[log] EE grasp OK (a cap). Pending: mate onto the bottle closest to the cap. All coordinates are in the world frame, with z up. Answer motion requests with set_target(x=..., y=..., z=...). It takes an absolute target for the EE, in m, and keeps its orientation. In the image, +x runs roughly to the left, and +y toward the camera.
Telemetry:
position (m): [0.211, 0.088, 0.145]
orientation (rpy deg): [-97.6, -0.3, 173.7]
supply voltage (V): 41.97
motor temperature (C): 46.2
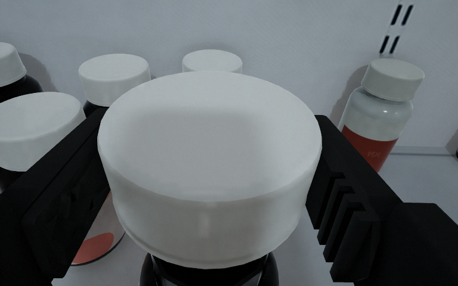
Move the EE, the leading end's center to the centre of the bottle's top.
set_target(x=0.211, y=0.083, z=0.112)

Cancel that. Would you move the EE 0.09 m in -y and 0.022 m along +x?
set_target(x=0.233, y=-0.002, z=0.145)
